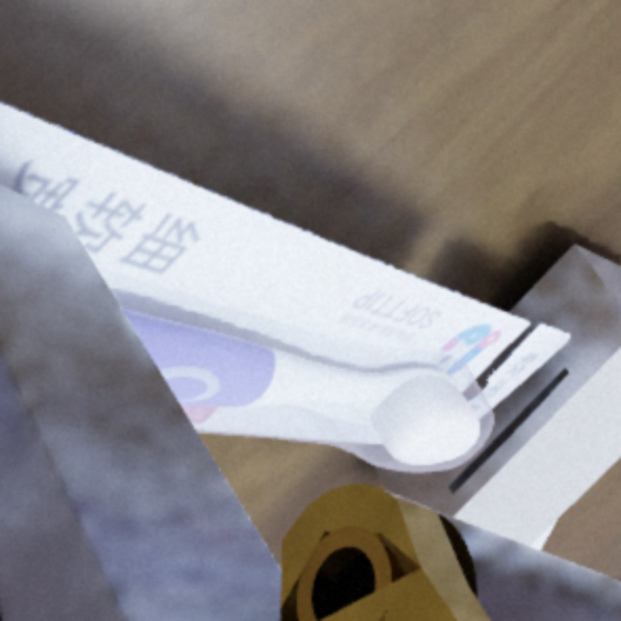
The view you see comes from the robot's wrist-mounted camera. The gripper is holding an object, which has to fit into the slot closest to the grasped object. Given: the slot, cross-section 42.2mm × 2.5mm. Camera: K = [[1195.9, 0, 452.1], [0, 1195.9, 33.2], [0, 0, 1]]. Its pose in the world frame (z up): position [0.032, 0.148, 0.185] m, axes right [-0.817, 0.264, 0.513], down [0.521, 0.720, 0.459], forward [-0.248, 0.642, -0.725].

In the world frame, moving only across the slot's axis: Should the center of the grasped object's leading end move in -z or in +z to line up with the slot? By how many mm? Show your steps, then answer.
Move down in the image ≈ 8.9 mm, along [0.77, 0.41, 0.48]
Move away from the camera ≈ -0.1 mm, along [0.43, 0.23, -0.88]
z: 8.9 × 0.48 + -0.1 × -0.88 = 4.4 mm
=> 4.4 mm +z
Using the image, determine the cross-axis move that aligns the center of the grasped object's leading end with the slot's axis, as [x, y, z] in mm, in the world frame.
[6.9, 3.7, 4.4]
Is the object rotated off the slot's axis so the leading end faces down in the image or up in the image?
up
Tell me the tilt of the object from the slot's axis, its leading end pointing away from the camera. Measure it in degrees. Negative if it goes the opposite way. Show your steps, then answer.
If it were straight, the object would be seen about 37° from end-on
It's seen about 23° from end-on
Its rear end leans 37 - 23 = 14° toward the camera, so its leading end points away from the camera
=> 14
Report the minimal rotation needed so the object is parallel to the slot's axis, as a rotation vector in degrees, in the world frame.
[12, 7, 6]
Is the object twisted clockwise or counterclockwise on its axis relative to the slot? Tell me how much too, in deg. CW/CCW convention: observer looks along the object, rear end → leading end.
1° clockwise
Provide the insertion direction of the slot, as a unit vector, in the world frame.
[-0.47, 0.88, 0.00]
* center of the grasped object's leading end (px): [509, 391]
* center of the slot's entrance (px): [508, 431]
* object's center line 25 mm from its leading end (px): [467, 381]
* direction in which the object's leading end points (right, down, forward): [0.42, 0.34, 0.84]
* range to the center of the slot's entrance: 30.1 cm
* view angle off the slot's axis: 37°
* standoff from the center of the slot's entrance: 3.4 mm
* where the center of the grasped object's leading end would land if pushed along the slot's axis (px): [517, 394]
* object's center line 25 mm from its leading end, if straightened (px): [444, 370]
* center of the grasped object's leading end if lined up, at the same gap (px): [500, 429]
